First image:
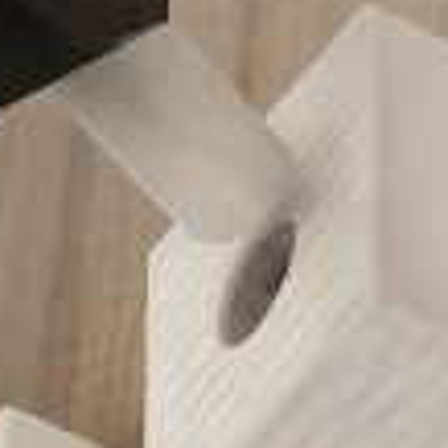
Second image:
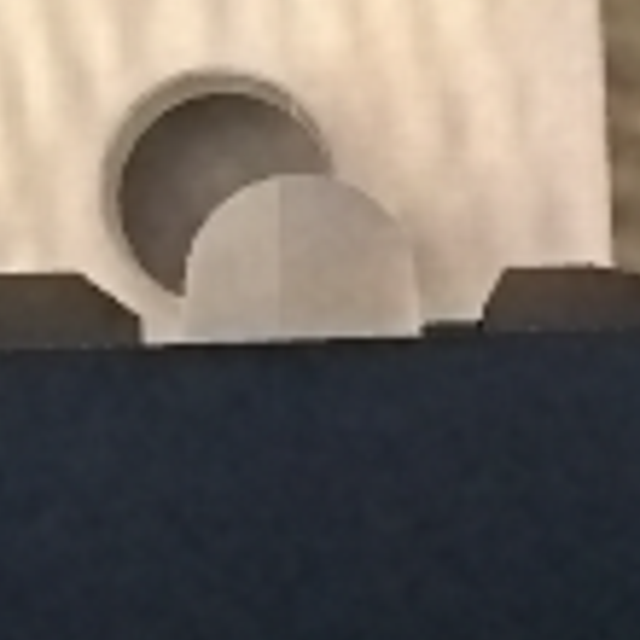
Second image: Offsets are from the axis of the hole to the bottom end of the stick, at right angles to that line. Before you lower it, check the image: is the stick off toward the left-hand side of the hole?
No
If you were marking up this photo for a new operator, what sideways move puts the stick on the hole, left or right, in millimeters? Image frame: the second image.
Left, 3 mm
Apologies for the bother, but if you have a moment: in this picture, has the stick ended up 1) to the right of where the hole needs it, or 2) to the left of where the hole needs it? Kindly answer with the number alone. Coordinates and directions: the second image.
1
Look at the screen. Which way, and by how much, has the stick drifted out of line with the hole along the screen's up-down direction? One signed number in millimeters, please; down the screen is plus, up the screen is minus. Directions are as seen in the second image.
+4 mm
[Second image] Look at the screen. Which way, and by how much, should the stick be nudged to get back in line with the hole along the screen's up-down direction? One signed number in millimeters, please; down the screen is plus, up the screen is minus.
-4 mm
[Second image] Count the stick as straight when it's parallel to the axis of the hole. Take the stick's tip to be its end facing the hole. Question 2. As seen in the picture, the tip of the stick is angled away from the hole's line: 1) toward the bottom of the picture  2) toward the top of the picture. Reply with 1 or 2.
2
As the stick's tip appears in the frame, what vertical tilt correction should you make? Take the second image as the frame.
Tip tilted down
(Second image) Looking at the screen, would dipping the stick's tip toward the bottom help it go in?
Yes
